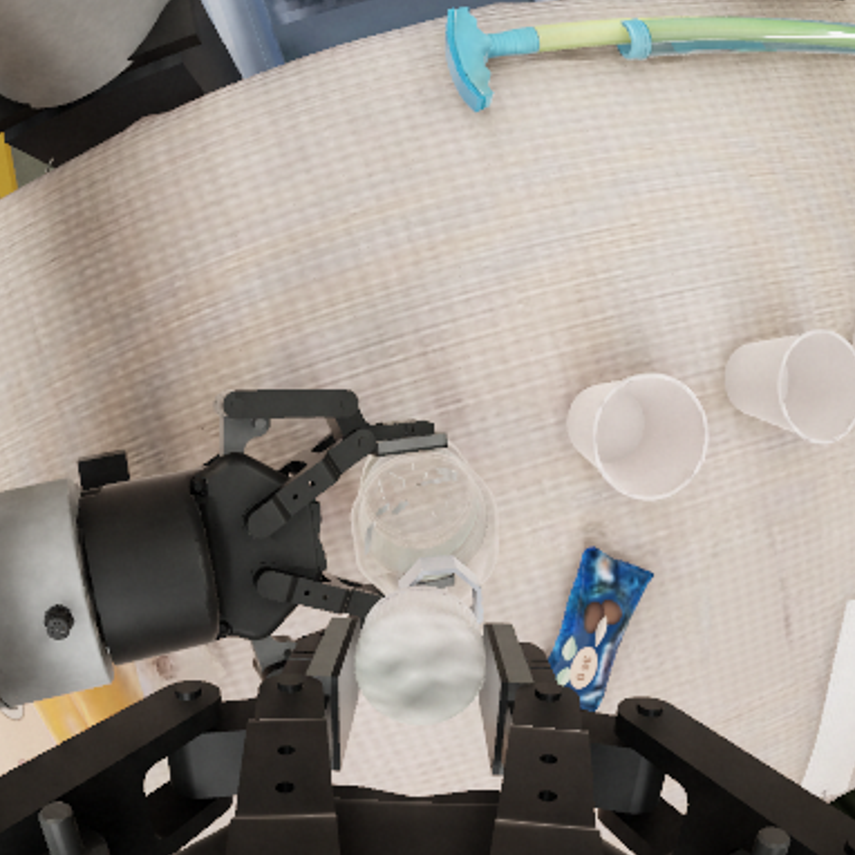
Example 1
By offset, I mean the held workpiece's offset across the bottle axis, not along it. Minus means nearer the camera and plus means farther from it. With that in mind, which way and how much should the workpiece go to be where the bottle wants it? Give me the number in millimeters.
+1.5 mm

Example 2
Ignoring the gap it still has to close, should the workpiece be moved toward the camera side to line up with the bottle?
No

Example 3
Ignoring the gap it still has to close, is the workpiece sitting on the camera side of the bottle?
Yes

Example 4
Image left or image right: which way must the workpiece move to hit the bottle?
Image right

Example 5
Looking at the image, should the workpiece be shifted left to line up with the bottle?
No

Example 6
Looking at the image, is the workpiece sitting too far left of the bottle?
Yes
